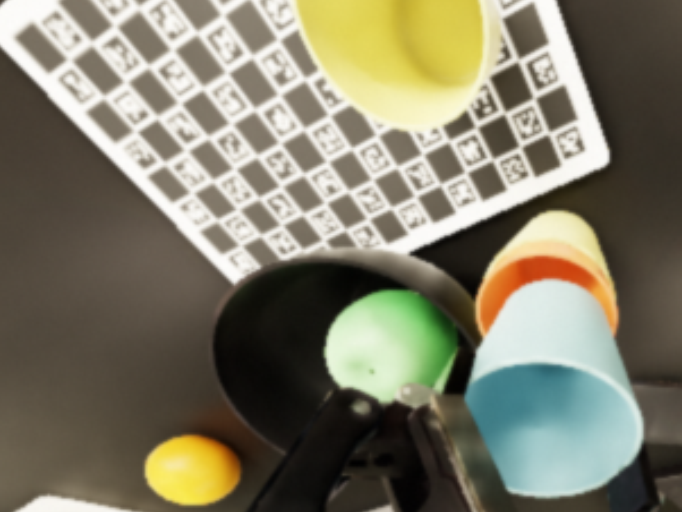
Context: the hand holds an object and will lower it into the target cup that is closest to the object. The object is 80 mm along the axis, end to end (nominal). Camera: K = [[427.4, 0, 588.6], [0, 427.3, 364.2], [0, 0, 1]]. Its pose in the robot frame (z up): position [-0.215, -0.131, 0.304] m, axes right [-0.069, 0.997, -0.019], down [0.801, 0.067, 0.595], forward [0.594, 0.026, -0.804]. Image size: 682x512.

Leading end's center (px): (554, 327)
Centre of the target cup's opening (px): (546, 319)
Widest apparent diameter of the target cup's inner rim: 134 px
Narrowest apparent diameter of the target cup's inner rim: 114 px
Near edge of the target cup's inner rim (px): (557, 257)
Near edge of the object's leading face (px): (562, 279)
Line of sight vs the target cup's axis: 31.1°
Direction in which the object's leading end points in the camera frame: [-0.02, -0.61, 0.79]
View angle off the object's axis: 32.6°
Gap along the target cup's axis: 5.5 mm
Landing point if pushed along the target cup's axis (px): (554, 321)
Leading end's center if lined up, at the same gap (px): (545, 324)
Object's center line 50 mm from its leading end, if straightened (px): (544, 385)

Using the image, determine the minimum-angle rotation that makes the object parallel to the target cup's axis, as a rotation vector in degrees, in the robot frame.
[2, -1, 0]

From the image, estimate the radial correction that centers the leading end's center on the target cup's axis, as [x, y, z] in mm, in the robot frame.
[-1.1, -4.4, 0.0]

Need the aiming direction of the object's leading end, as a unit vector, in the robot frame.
[-0.02, -0.04, -1.00]

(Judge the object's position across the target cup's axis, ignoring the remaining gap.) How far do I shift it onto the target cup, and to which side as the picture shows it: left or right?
4.5 mm to the left

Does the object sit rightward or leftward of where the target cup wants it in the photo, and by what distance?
Rightward, 4.5 mm

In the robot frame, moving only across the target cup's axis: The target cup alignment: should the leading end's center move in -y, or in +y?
-y

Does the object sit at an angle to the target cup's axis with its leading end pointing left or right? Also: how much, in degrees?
Left, 2.1°

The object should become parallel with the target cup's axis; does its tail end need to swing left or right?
Left
